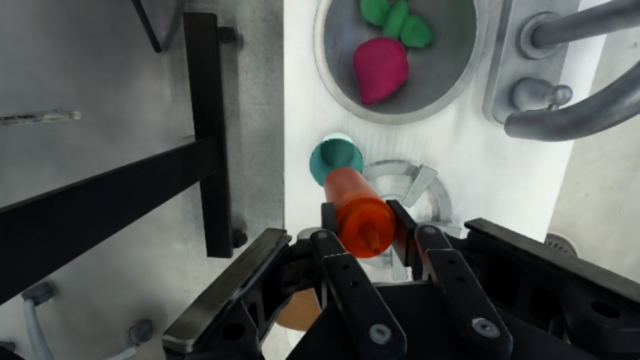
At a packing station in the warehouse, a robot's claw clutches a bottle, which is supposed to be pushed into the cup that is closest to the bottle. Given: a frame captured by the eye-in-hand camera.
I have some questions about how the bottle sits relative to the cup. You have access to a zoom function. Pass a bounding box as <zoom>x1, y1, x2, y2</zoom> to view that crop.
<zoom>260, 100, 470, 310</zoom>
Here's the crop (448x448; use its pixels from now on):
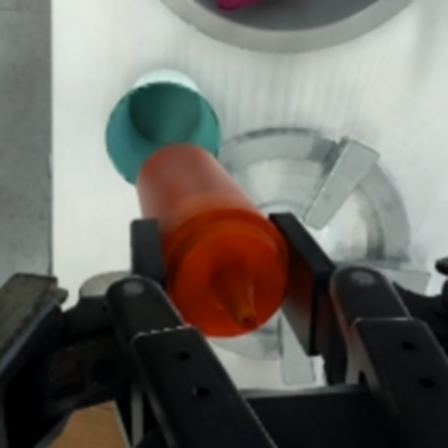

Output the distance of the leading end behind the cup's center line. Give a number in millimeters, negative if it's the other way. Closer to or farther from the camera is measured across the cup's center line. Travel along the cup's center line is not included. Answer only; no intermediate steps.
+13

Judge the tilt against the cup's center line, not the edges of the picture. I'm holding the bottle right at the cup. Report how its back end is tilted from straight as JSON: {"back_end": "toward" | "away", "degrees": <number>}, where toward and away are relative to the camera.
{"back_end": "toward", "degrees": 3}

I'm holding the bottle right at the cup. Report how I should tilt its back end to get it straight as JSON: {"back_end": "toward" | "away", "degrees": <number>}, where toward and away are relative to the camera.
{"back_end": "away", "degrees": 3}

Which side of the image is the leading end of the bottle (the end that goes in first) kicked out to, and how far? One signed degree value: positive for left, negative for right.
7°

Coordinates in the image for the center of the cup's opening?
(162, 139)

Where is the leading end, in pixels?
(179, 185)

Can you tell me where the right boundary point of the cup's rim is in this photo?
(218, 139)

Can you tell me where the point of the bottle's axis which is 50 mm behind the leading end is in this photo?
(201, 229)

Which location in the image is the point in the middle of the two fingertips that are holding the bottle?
(211, 246)

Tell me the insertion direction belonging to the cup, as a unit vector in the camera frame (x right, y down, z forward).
[0.07, -0.29, 0.95]

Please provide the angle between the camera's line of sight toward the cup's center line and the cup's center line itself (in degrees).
14°

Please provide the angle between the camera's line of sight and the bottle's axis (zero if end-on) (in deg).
17°

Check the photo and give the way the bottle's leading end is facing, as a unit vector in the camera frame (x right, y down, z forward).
[-0.05, -0.24, 0.97]

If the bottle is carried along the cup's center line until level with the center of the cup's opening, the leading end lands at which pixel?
(179, 170)
